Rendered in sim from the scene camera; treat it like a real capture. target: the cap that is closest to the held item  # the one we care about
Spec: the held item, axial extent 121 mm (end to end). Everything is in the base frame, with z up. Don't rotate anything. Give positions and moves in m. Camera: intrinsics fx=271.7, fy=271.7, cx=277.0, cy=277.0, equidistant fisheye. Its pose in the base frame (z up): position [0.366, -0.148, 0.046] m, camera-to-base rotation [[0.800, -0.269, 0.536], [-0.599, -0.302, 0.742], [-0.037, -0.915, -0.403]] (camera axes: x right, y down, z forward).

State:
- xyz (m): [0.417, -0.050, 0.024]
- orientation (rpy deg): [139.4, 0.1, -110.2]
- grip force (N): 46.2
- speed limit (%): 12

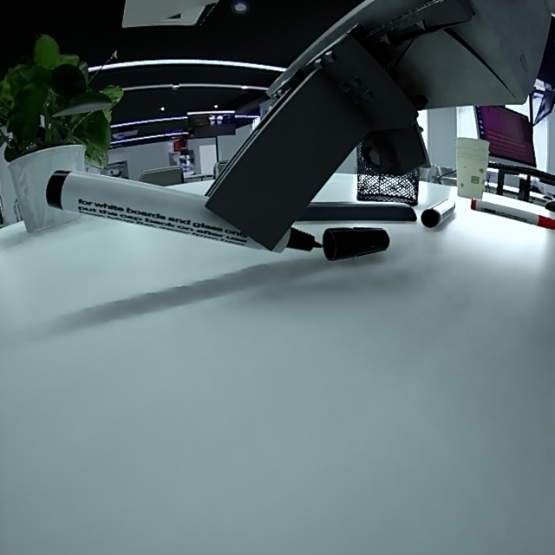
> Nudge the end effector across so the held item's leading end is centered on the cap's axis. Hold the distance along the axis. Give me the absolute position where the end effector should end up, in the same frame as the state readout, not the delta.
[0.417, -0.050, 0.024]
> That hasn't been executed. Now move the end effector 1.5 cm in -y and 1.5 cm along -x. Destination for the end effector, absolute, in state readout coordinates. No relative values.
[0.402, -0.065, 0.024]
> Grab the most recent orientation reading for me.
[139.4, 0.1, -110.2]
